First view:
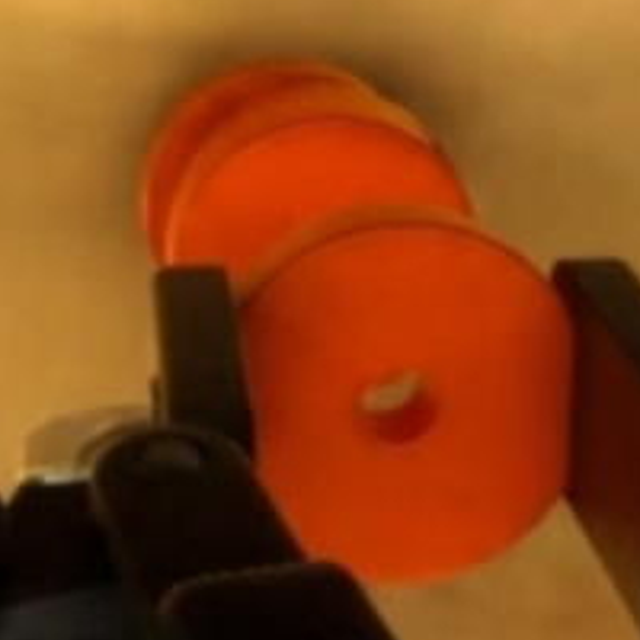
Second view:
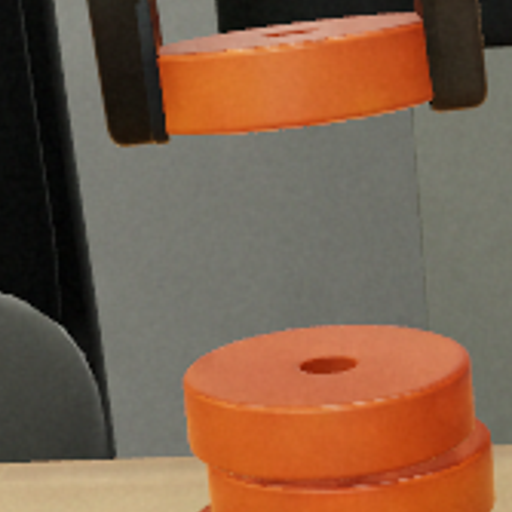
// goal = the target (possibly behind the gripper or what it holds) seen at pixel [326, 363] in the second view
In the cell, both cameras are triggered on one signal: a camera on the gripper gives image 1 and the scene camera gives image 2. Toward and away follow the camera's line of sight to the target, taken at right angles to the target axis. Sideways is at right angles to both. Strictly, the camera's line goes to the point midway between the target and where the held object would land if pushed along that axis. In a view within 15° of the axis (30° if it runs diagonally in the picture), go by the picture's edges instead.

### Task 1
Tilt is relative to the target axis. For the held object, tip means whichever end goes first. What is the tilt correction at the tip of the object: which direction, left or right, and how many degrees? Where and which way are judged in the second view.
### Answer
Left, 3°
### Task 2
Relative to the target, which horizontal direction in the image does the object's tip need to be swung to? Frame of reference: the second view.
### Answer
Left
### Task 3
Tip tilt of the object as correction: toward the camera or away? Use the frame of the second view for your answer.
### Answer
As correction, the tip should be tilted 7° away from the camera.
